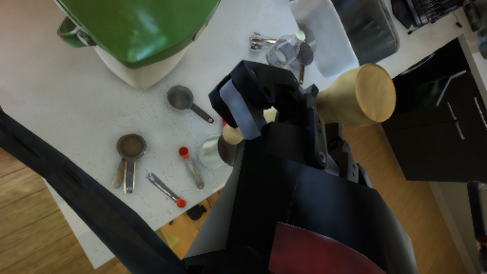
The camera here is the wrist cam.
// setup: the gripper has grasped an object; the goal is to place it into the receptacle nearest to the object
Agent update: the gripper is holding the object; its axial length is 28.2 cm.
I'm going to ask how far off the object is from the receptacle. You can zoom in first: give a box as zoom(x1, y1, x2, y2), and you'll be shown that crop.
zoom(170, 80, 280, 190)
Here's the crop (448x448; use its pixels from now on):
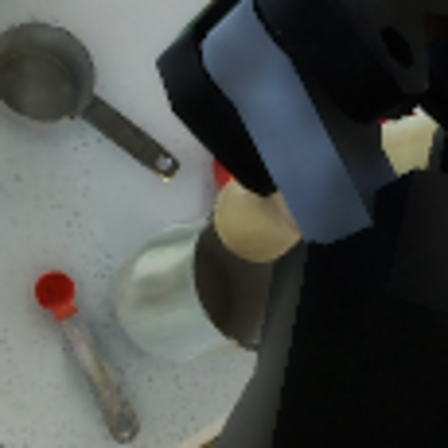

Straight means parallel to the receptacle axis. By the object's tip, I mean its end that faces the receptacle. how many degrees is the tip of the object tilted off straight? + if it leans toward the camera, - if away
-5°

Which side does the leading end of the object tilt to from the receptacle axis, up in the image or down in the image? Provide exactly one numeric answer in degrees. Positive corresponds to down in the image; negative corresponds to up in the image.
-3

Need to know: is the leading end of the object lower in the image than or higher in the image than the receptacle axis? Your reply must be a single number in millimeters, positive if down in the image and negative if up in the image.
-26.4

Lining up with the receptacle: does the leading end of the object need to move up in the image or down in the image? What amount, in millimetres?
26.4 mm down
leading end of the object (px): (257, 217)
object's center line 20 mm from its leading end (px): (271, 212)
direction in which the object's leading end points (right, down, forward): [-0.37, 0.08, 0.93]

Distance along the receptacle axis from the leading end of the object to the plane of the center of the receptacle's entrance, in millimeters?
Hard to tell from this far: roughly 0 to 24 mm. A closer look would settle it.
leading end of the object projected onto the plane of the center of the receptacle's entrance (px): (254, 218)
